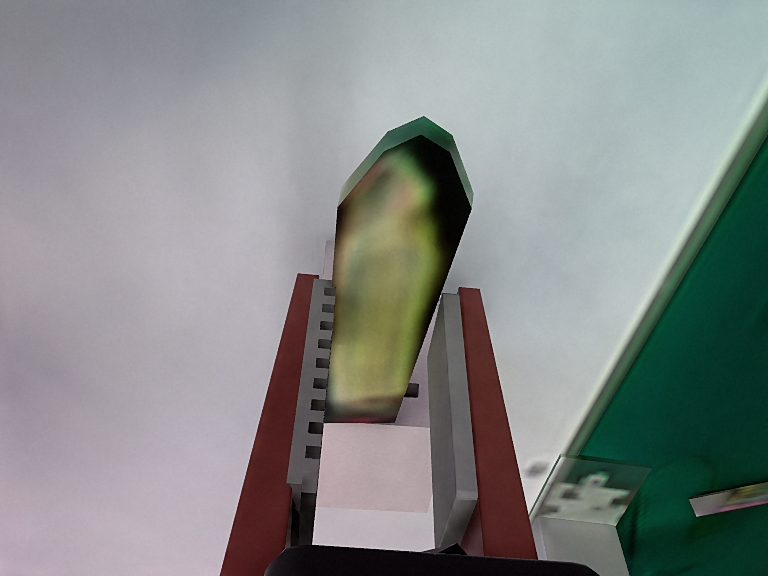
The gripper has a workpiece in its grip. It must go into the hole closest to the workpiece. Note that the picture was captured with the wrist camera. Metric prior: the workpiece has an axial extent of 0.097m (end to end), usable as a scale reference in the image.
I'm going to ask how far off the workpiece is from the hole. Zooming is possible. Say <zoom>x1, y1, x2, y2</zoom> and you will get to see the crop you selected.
<zoom>140, 200, 490, 550</zoom>
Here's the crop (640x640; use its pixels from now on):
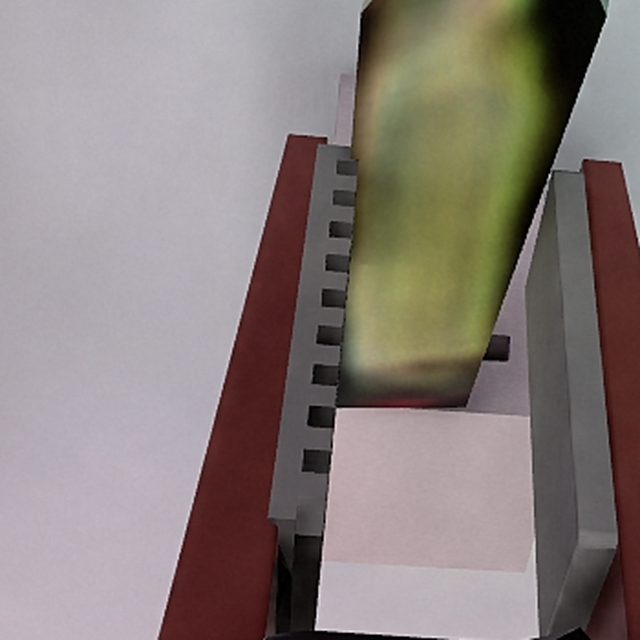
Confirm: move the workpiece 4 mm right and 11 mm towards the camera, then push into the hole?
No. That move goes the wrong way. Swing the workpiece's back end 17° away from the camera, pivoting on its leading end. Move the workpiece 4 mm right and 11 mm away from the camera. Then slide it straight in.
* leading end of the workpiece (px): (401, 396)
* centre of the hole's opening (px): (441, 347)
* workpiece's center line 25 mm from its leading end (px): (417, 313)
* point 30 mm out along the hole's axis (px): (468, 188)
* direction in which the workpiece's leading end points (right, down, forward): [-0.10, 0.55, 0.83]
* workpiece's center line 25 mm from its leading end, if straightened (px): (420, 264)
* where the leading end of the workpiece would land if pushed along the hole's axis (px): (400, 403)
